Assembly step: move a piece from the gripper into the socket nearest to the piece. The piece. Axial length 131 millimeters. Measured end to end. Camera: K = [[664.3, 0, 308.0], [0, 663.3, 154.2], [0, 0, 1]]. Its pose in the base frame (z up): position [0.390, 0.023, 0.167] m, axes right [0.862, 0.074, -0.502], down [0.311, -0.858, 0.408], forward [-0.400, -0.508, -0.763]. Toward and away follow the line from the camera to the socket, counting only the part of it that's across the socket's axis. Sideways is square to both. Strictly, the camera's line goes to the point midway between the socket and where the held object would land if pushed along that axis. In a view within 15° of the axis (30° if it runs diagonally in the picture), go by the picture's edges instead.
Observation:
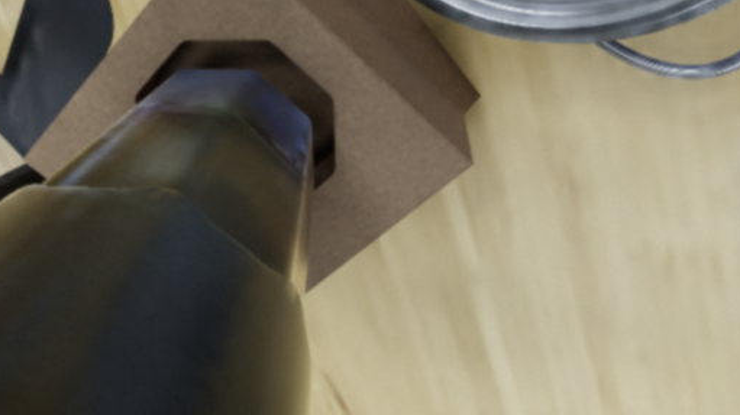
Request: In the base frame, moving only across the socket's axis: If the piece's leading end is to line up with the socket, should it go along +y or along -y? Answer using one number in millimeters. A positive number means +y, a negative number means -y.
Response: 4.4
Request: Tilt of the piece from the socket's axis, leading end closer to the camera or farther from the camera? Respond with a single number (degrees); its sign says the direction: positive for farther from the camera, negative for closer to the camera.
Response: 1
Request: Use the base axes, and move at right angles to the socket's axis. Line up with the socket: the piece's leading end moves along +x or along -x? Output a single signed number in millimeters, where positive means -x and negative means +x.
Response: -2.0
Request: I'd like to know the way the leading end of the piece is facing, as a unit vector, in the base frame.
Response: [-0.39, -0.04, -0.92]
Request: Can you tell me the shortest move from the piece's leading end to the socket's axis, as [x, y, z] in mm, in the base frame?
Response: [2.0, 4.4, -0.9]
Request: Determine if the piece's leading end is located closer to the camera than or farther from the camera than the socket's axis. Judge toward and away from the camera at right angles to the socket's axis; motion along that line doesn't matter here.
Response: farther
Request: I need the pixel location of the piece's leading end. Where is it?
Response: [227, 149]
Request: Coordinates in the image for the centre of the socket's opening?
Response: [236, 134]
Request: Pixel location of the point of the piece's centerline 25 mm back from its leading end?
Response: [204, 193]
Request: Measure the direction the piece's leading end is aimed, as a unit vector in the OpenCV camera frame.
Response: [0.13, -0.46, 0.88]
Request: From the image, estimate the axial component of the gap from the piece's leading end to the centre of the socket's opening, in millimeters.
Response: 1.6
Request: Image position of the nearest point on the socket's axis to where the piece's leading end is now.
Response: [234, 137]
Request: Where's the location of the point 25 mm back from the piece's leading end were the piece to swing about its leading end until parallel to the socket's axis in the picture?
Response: [205, 194]
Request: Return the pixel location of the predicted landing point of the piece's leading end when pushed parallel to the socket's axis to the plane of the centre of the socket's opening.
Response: [228, 146]
